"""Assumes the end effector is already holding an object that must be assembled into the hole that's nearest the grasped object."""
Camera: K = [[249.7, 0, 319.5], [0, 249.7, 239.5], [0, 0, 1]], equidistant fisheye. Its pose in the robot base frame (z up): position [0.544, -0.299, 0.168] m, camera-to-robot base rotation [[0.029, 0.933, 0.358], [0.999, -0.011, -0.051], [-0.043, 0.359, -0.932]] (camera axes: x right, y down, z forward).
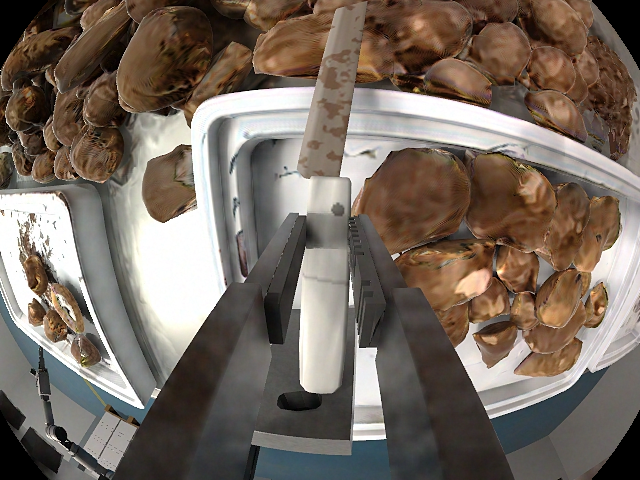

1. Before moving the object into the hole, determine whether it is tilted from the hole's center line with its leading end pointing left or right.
Left
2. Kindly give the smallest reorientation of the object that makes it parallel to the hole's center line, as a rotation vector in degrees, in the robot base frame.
[-1, 15, 9]
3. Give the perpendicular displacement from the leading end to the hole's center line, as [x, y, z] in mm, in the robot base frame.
[1.1, -11.7, 0.2]
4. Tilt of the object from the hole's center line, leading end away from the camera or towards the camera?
Towards
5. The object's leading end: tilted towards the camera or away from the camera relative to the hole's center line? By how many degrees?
12 deg towards
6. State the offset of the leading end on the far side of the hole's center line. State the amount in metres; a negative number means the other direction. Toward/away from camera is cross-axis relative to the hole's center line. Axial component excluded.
-0.003
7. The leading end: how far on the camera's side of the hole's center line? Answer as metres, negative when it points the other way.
0.003
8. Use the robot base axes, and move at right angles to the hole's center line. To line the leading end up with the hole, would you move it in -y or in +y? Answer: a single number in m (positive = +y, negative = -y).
-0.012
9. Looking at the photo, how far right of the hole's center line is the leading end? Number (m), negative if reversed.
0.011
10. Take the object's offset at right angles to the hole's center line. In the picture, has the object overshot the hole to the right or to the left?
It has overshot to the right.
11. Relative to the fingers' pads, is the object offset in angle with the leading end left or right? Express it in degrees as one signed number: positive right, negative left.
-1
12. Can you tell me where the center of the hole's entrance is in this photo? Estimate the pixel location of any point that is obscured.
[299, 400]
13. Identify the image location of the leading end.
[320, 391]
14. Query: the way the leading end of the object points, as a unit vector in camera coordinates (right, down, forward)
[-0.05, 0.99, 0.10]
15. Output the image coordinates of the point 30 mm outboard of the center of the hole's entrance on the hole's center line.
[287, 364]
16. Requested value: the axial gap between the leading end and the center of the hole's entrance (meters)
0.009
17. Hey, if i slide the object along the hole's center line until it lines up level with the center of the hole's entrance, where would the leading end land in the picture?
[322, 400]
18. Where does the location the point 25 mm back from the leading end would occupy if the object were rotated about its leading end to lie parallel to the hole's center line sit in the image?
[312, 358]
